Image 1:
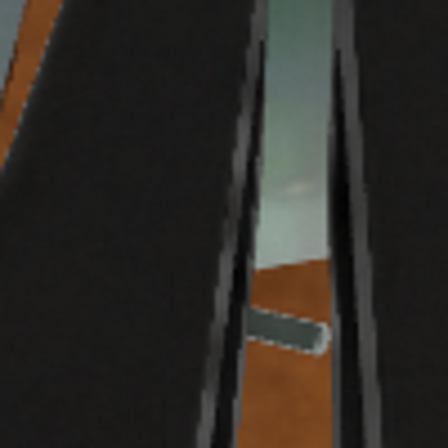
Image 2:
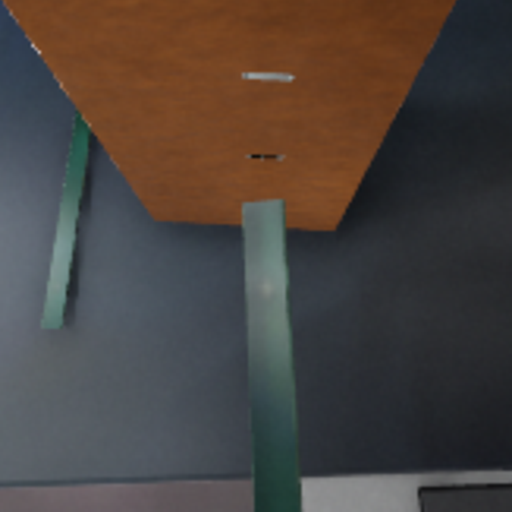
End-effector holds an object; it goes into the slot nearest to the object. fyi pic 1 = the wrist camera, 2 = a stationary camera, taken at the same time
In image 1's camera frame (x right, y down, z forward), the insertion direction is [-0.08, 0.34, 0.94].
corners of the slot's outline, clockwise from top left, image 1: (227, 303), (325, 326), (319, 353), (221, 330)
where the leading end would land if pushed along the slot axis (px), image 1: (271, 329)

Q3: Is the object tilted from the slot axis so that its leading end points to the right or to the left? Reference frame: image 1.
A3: right

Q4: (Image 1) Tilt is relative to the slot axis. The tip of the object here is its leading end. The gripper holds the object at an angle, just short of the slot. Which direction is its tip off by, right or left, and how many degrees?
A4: Right, 6 degrees
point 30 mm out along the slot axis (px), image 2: (256, 331)
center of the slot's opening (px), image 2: (268, 76)
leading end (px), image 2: (263, 201)
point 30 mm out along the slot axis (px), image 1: (320, 177)
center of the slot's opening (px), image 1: (273, 328)
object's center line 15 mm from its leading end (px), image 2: (270, 342)

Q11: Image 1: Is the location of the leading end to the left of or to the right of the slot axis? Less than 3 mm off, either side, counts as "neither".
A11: neither

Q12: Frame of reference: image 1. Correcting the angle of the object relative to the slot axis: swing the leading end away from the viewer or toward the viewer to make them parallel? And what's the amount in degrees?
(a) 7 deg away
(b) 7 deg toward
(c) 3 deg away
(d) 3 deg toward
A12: a

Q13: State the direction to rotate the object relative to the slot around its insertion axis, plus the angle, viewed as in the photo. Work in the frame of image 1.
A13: clockwise, 23°

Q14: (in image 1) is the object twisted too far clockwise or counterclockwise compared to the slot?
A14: counterclockwise

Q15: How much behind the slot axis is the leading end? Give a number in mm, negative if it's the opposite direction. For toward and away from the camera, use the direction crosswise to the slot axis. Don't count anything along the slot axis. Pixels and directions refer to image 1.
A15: -0.1
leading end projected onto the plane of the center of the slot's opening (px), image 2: (269, 76)
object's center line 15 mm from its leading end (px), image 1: (300, 132)
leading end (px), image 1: (295, 254)

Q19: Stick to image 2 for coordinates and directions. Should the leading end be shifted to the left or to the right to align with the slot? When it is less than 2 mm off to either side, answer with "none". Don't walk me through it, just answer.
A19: none

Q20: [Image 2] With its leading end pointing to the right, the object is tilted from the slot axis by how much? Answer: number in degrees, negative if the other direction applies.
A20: -5
